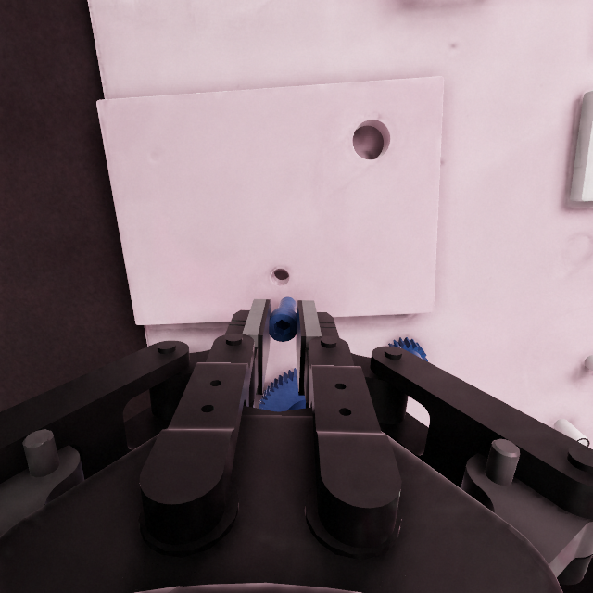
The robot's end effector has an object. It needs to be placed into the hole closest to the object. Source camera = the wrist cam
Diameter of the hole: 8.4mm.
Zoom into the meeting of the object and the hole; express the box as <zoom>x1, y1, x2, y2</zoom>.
<zoom>240, 240, 340, 340</zoom>
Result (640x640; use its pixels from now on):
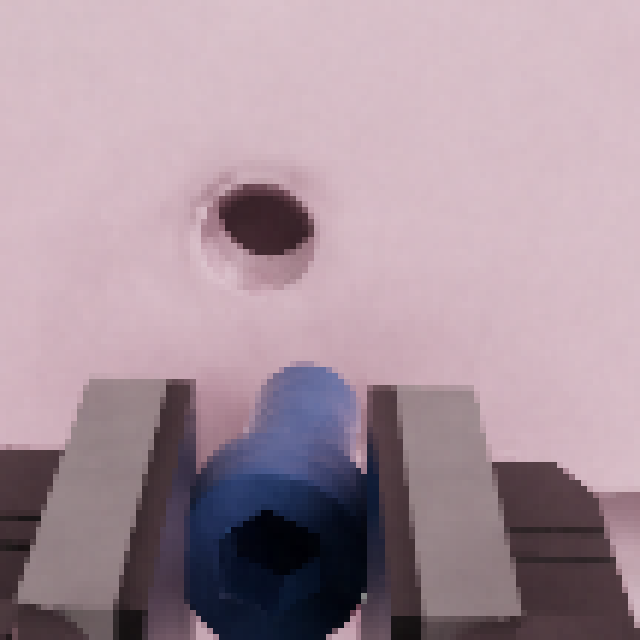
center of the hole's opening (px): (257, 239)
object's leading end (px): (307, 412)
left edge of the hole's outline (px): (201, 238)
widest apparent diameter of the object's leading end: 108 px
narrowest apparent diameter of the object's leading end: 99 px
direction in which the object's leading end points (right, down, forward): [0.06, -0.33, 0.94]
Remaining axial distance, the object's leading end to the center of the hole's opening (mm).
Unclear from nearly end-on: probably 0 to 18 mm. A side view would help.
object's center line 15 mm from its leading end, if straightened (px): (295, 477)
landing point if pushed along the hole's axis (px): (314, 373)
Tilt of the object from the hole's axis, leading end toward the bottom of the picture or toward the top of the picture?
up
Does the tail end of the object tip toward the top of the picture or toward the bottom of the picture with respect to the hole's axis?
down
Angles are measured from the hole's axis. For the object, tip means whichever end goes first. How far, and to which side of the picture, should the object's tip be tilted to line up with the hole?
2° to the left
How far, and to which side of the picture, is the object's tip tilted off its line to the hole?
2° to the right
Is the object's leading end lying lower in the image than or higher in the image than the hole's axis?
lower
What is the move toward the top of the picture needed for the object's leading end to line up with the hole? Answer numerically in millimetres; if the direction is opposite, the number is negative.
+10.5
